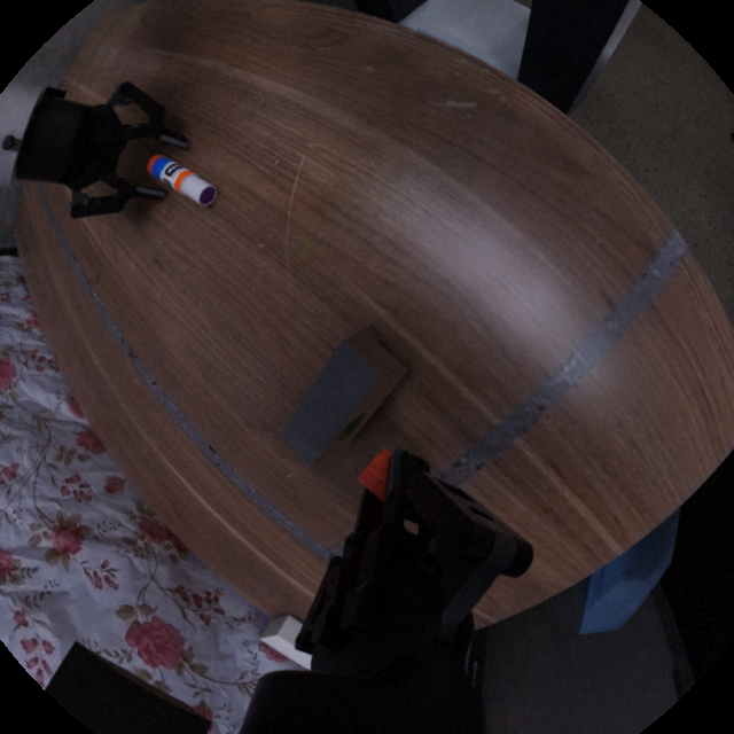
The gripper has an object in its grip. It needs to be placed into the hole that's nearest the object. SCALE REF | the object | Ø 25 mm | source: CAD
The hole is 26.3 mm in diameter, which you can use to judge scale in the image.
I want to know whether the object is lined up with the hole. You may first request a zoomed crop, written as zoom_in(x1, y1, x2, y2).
zoom_in(300, 380, 430, 510)
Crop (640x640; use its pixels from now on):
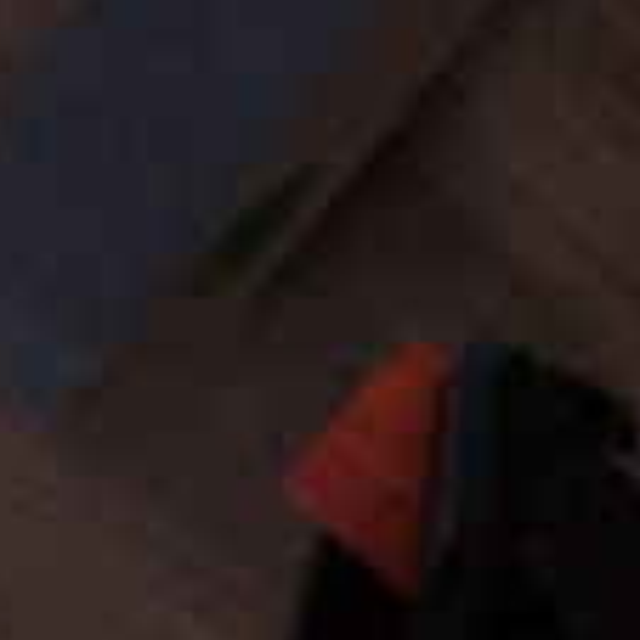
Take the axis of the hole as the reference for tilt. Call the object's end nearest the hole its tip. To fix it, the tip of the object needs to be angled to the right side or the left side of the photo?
It needs to be angled to the right side.
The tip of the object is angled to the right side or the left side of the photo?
It is angled to the left side.
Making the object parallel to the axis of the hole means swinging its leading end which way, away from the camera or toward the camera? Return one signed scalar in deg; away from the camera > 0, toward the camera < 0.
-1
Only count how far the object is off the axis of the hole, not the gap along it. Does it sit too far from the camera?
No.
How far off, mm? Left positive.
8.3 mm
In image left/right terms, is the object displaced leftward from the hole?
Yes
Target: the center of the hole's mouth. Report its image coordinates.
(260, 229)
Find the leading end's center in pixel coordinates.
(352, 413)
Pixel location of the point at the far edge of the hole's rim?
(273, 244)
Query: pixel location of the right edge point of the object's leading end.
(421, 336)
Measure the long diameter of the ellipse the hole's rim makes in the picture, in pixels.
201 px
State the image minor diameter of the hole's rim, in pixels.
41 px
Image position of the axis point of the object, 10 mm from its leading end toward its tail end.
(415, 467)
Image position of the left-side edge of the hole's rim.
(188, 299)
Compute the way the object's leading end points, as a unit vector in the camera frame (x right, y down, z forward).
[-0.74, -0.60, 0.31]
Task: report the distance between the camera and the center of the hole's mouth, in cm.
20.3 cm
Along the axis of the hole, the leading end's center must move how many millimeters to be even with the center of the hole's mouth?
26.5 mm
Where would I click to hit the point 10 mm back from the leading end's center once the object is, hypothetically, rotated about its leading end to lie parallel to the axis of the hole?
(411, 471)
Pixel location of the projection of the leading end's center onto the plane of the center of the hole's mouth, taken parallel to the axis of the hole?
(201, 261)
